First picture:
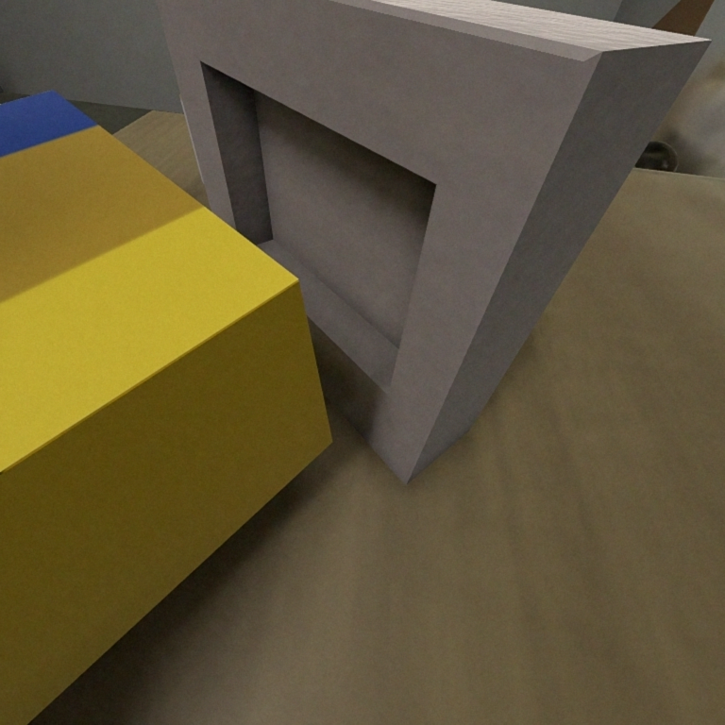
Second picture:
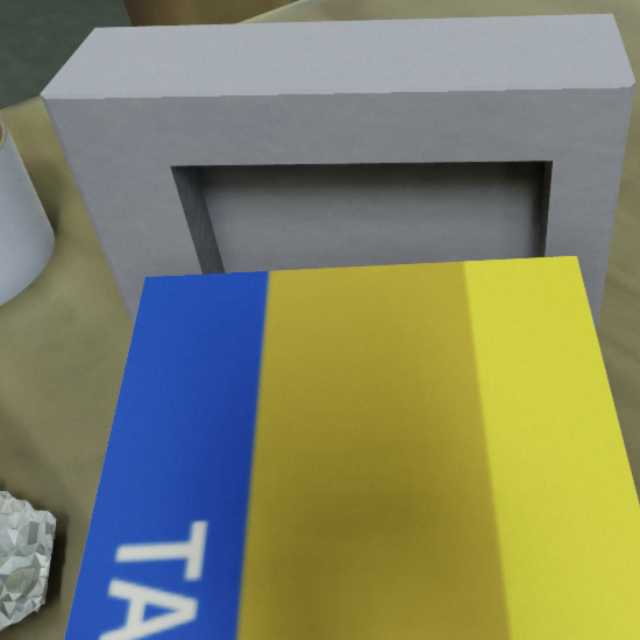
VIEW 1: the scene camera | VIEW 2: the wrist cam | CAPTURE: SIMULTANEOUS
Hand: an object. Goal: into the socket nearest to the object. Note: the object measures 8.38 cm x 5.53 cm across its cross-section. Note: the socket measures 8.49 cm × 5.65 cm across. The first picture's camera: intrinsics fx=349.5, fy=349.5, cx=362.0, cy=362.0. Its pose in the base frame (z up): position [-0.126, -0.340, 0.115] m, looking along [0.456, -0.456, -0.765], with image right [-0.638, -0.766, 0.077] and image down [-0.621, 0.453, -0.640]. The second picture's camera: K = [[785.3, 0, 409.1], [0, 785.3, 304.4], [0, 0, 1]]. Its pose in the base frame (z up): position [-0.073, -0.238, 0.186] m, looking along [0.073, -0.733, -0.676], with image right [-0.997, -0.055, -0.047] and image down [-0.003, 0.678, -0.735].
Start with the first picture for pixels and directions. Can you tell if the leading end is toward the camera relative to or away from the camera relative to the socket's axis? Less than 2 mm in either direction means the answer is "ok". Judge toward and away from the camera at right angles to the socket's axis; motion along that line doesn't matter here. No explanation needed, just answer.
ok
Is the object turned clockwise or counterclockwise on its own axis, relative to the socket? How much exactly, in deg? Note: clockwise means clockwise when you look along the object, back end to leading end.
clockwise, 1.8°
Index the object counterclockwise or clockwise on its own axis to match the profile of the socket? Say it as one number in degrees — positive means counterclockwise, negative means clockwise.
1.8
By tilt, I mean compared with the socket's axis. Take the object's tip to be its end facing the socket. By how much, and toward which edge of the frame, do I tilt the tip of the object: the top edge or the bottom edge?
9.6° toward the bottom edge
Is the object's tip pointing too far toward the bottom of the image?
No
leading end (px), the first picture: (204, 280)
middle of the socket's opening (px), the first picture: (296, 231)
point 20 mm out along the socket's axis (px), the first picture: (226, 254)
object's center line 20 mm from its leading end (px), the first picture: (121, 326)
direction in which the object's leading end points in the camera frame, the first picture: [0.70, -0.59, 0.39]
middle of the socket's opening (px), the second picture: (368, 262)
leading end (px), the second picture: (370, 350)
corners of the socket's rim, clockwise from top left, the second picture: (170, 165), (552, 160), (537, 343), (223, 342)
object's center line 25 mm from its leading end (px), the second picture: (372, 451)
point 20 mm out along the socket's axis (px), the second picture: (360, 318)
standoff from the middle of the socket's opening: 27 mm
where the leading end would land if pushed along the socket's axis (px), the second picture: (380, 270)
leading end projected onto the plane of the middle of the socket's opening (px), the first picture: (302, 245)
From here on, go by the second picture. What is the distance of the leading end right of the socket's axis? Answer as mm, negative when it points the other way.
3
